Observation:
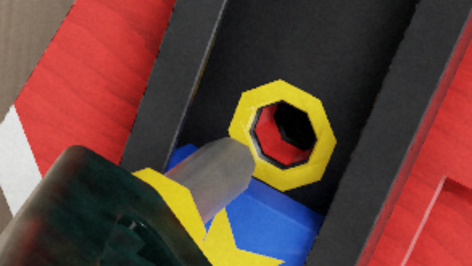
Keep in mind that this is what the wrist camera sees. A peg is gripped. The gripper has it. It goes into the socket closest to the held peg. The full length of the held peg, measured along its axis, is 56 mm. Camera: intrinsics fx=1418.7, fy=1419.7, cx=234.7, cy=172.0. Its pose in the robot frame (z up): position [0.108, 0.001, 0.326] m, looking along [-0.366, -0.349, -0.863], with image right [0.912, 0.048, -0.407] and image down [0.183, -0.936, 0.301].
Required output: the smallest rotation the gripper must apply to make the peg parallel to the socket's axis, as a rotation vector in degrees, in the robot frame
[-1, -1, 0]

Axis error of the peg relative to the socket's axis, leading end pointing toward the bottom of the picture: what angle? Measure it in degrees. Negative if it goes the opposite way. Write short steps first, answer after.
Leading end at (234, 160)
20 mm back along its center line: (182, 200)
If it were straight, that would be at (180, 199)
The difference has a component of 1.5 px toward the bottom of the picture
At about 6.25 px/mm, that's 1.5 / 6.25 = 0.2 mm
Its tail end leans asin(0.2 / 20) = 1° that way, so its leading end points toward the top of the picture
Answer: -1

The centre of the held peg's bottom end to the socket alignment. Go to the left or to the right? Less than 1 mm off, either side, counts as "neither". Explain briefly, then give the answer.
Leading end at (234, 160), socket at (281, 136)
Gap along the axis ≈ 9.7 mm
Pushed straight in, it lands at (257, 143)
Its miss has a component of 24.0 px to the left
Scale that way ≈ 5.56 px/mm
Offset = 24.0 / 5.56 = 4.3 mm
Answer: Right

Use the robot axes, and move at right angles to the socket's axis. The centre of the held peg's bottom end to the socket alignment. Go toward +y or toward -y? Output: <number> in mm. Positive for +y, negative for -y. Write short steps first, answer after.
Move to the right ≈ 4.3 mm, along [1.00, 0.05, 0.00]
Move toward the bottom of the picture ≈ -1.8 mm, along [0.05, -1.00, 0.00]
y: 4.3 × 0.05 + -1.8 × -1.0 = 2.0 mm
Answer: +2.0

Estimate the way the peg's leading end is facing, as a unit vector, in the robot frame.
[-0.02, 0.01, -1.00]

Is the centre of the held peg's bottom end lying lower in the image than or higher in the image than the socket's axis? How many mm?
1.8 mm lower

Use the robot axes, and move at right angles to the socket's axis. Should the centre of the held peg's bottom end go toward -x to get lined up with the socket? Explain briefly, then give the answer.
Move to the right ≈ 4.3 mm, along [1.00, 0.05, 0.00]
Move toward the bottom of the picture ≈ -1.8 mm, along [0.05, -1.00, 0.00]
x: 4.3 × 1.0 + -1.8 × 0.05 = 4.2 mm
Answer: No

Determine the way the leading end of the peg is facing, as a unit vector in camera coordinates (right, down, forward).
[0.39, -0.31, 0.86]

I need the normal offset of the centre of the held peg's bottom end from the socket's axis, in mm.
4.7
